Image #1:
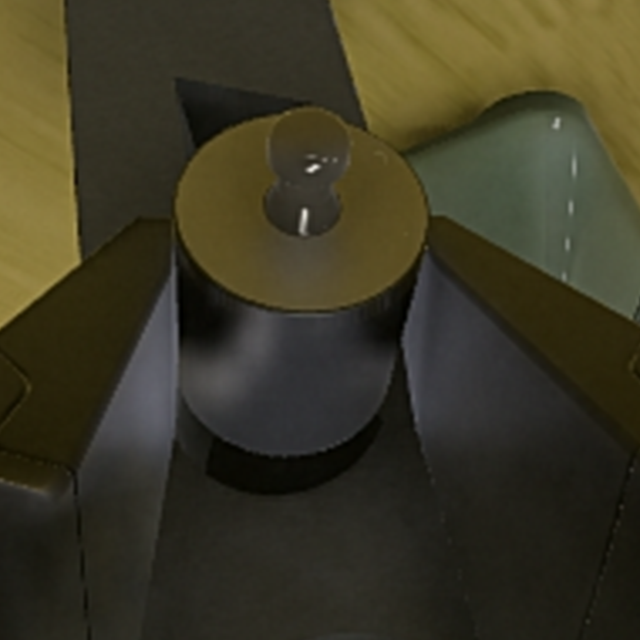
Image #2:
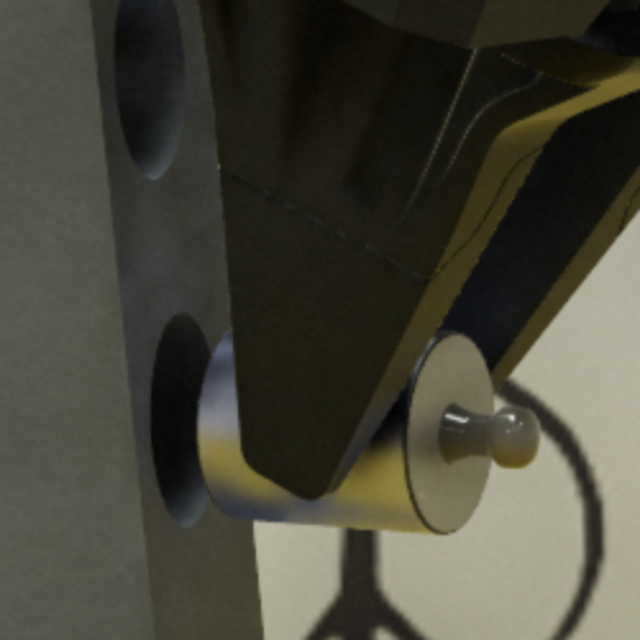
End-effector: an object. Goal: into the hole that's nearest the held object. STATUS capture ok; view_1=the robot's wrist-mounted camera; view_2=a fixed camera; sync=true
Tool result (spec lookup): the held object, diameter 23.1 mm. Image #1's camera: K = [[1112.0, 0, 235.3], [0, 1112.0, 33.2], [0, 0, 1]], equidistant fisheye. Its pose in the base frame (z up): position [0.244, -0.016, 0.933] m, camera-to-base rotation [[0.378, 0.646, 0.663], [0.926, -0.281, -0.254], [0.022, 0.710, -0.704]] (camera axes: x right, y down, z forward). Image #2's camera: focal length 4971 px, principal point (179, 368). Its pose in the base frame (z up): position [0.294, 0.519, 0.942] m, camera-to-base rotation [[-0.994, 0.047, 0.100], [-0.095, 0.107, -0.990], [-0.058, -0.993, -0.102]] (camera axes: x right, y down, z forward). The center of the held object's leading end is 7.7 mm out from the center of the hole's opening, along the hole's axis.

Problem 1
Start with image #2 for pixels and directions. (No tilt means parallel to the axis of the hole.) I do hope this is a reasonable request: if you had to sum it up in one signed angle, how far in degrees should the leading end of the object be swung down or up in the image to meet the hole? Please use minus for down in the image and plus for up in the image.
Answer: -4°
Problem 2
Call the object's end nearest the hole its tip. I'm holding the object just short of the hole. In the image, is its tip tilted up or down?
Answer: Up
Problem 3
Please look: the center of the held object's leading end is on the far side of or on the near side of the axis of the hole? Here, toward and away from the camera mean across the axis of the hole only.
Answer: Near side
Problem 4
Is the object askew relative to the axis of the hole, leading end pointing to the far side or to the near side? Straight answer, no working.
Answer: Far side
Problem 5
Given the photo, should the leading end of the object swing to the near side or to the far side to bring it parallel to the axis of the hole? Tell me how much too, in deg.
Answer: Near side, 11°
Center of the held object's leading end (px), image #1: (283, 361)
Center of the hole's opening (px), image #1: (278, 393)
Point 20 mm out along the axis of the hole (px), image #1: (251, 306)
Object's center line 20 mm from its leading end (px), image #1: (296, 251)
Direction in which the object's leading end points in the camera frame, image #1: [-0.03, 0.74, 0.67]
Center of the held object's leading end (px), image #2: (243, 420)
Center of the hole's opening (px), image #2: (185, 419)
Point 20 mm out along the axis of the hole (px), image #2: (349, 416)
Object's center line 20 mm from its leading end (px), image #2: (397, 430)
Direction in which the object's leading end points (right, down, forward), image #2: [-0.87, -0.05, 0.49]
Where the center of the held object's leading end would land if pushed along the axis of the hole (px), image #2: (180, 421)
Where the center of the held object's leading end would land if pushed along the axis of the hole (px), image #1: (291, 392)
